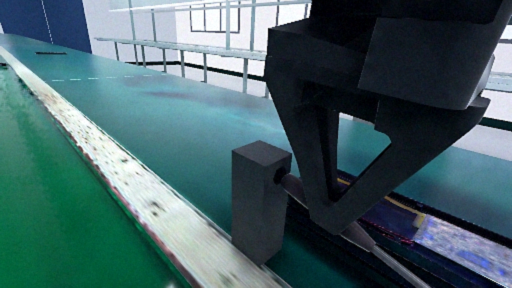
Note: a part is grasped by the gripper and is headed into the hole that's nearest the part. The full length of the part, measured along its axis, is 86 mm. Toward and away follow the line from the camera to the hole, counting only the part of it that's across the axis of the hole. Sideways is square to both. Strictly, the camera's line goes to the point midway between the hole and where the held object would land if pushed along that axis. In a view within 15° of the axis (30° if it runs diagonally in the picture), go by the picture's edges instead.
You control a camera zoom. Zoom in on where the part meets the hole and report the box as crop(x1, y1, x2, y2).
crop(230, 110, 330, 210)
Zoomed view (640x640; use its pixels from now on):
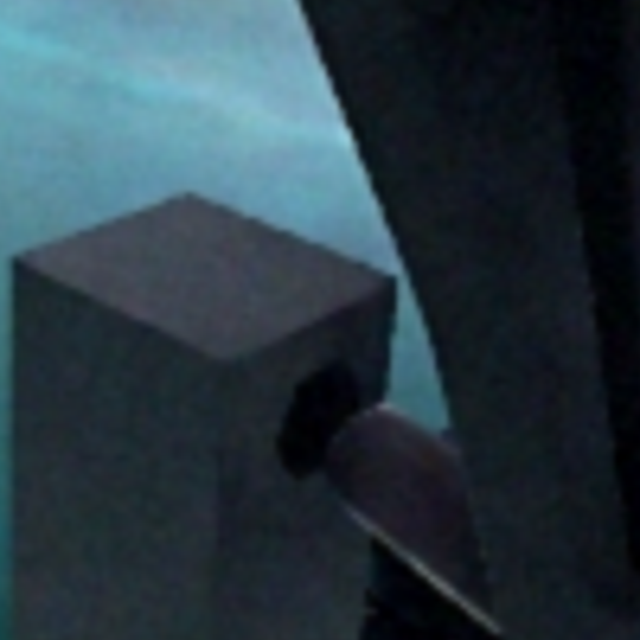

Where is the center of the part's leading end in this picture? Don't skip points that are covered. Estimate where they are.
x=348, y=439

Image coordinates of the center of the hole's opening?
x=318, y=419

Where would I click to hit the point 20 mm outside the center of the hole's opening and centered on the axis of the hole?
x=510, y=515

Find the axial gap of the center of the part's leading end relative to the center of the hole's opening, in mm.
3.5 mm

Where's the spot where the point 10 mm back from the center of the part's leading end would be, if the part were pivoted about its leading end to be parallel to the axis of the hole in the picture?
x=442, y=487

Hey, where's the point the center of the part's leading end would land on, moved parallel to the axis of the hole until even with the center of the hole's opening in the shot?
x=318, y=424

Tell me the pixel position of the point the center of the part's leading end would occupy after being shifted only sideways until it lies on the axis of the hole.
x=349, y=435

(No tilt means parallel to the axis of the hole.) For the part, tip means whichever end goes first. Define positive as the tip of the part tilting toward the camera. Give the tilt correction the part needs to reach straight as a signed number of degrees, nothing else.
-8

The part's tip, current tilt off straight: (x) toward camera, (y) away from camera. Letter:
x

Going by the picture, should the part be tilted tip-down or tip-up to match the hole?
tip-down

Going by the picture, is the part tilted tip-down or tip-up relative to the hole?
tip-up
